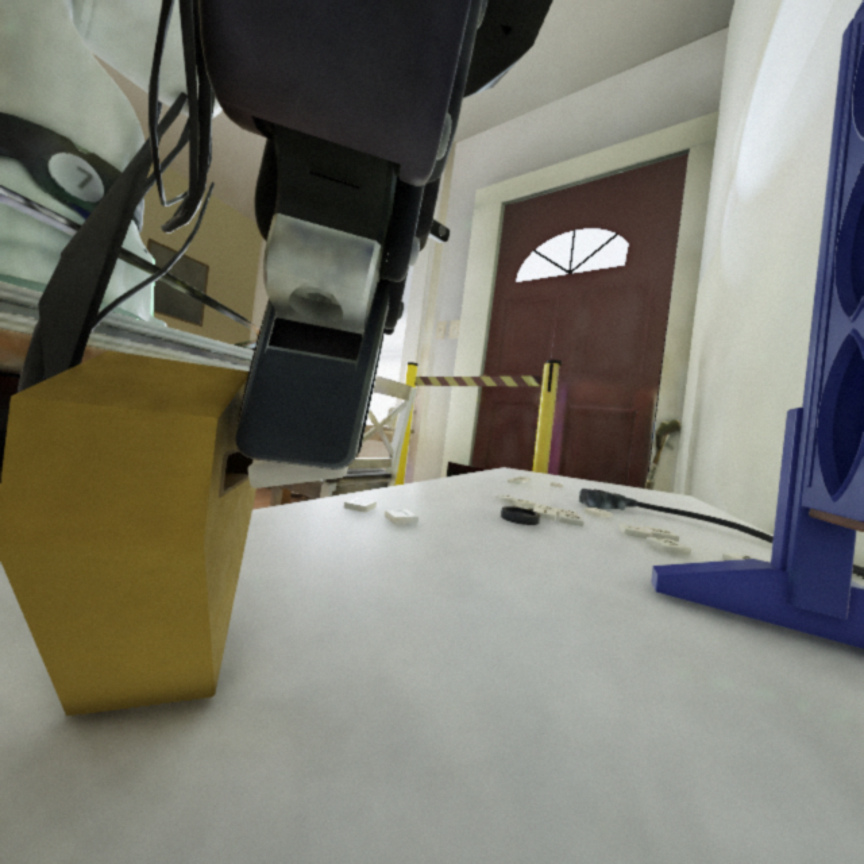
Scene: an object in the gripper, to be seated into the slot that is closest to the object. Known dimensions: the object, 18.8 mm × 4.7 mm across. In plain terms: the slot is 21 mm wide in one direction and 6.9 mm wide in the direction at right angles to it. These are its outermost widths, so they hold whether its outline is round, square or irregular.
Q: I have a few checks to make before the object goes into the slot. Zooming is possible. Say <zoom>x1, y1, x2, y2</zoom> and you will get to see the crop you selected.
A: <zoom>150, 380, 290, 520</zoom>
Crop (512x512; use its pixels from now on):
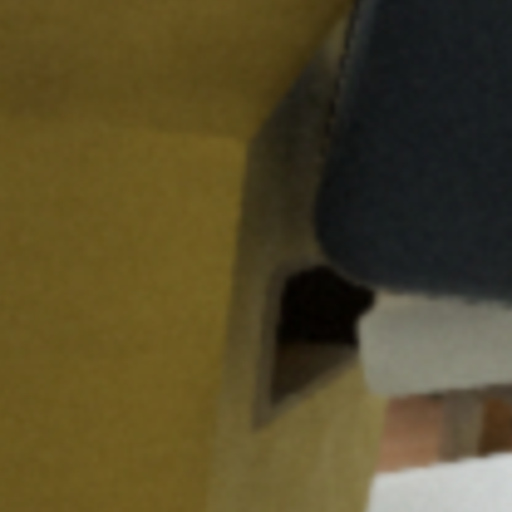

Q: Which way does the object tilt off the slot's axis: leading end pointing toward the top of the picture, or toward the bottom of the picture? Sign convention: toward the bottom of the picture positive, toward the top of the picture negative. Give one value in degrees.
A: 11

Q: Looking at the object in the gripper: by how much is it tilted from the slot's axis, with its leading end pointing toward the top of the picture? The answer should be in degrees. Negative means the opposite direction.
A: -11

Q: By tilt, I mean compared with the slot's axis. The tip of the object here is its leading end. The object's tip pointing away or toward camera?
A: away

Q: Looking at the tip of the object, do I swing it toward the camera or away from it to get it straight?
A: Toward

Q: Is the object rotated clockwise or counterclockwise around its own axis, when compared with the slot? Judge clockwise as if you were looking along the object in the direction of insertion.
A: counterclockwise

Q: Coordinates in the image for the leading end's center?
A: [407, 314]

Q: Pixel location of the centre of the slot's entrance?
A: [333, 316]

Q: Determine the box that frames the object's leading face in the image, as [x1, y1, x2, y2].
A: [344, 244, 455, 404]

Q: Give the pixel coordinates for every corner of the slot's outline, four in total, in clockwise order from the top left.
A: [283, 277], [381, 246], [370, 345], [267, 410]

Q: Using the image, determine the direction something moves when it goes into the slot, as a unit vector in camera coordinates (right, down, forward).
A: [-0.95, -0.11, -0.30]

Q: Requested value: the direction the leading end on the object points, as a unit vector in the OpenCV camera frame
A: [-0.98, 0.10, -0.20]

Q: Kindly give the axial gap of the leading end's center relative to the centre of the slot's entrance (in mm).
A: 4

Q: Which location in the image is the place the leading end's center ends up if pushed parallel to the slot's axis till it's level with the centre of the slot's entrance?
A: [333, 309]
